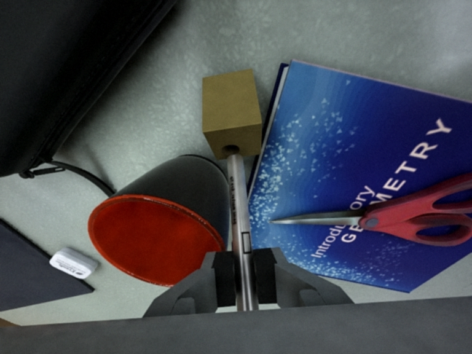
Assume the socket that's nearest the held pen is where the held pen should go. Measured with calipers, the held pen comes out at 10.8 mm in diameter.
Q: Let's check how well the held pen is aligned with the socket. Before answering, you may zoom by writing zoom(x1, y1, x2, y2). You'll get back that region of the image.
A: zoom(180, 120, 280, 220)
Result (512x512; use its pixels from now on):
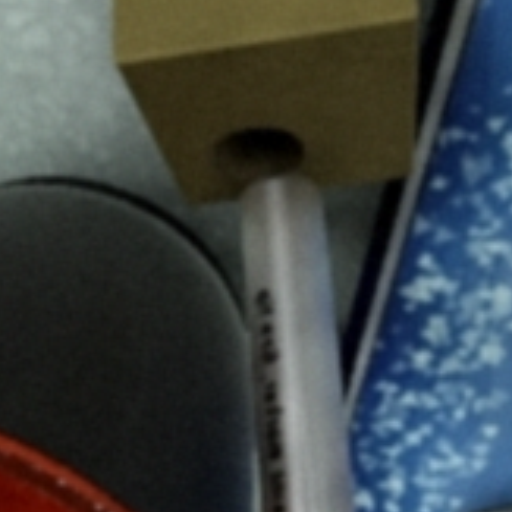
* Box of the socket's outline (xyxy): [210, 127, 305, 180]

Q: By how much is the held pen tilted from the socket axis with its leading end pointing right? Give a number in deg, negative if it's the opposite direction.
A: 0

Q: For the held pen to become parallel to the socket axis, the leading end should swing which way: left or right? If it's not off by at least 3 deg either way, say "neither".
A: neither
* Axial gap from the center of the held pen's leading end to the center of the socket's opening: 3 mm

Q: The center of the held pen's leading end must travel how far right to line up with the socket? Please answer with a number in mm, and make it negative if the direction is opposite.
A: -3

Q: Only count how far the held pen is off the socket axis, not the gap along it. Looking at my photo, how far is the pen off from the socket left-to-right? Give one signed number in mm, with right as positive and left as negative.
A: +3 mm
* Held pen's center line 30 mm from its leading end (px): [299, 410]
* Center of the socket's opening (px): [257, 155]
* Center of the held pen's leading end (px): [280, 191]

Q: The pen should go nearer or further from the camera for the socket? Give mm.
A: Nearer, 5 mm.
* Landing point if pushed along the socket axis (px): [279, 175]
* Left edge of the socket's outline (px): [210, 159]
